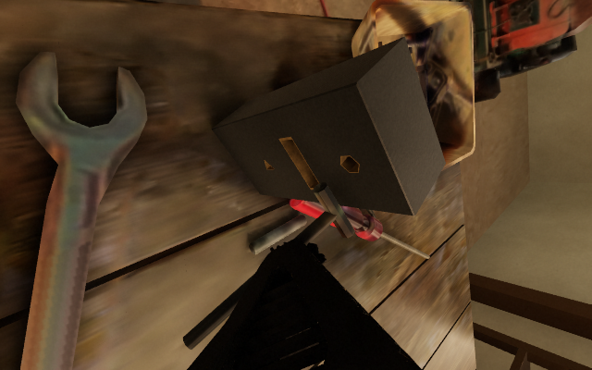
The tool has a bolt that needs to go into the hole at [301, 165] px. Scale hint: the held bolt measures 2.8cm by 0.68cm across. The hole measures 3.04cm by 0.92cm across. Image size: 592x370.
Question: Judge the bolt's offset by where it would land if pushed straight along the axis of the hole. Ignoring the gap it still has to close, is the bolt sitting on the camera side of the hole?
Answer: Yes
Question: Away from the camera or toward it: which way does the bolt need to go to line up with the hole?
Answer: away
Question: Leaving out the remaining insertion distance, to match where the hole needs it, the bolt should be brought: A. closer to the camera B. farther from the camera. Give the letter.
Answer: B
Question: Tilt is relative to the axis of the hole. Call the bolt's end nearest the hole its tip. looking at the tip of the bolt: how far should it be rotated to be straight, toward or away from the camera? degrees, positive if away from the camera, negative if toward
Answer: +14°
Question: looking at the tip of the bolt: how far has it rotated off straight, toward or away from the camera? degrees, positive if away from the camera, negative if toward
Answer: -14°
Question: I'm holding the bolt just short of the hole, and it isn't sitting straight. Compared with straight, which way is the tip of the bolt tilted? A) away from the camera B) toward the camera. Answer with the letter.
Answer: B
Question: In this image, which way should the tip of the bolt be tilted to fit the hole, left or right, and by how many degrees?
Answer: Left, 8 degrees
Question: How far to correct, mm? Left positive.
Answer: 26 mm
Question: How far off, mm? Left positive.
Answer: -26 mm
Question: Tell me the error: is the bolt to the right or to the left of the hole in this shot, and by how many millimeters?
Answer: To the right, 26 millimeters
